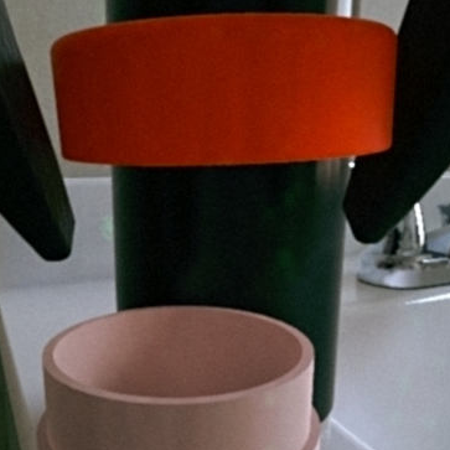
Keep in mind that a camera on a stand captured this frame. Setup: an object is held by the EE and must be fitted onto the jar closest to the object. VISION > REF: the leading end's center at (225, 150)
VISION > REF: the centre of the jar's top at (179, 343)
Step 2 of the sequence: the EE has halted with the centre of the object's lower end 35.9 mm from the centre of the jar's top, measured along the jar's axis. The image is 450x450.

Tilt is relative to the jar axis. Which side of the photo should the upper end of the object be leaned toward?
The right.
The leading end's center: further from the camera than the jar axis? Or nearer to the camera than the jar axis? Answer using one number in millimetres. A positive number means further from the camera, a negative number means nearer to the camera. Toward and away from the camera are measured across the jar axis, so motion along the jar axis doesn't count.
-0.7
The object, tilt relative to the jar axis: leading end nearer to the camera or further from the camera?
Further
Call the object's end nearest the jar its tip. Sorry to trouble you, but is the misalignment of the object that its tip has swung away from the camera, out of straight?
Yes
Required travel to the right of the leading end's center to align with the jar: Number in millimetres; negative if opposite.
-8.1
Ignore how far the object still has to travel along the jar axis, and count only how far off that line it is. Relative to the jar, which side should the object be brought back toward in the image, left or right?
Left
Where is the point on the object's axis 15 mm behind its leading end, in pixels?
(222, 57)
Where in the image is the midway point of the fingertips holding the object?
(223, 213)
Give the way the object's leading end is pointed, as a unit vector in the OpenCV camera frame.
[0.03, 0.95, 0.30]
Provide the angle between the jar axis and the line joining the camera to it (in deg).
70°
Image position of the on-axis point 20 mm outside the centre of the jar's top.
(179, 240)
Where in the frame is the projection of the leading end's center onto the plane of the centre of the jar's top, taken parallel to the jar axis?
(222, 345)
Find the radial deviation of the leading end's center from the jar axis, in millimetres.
8.1 mm
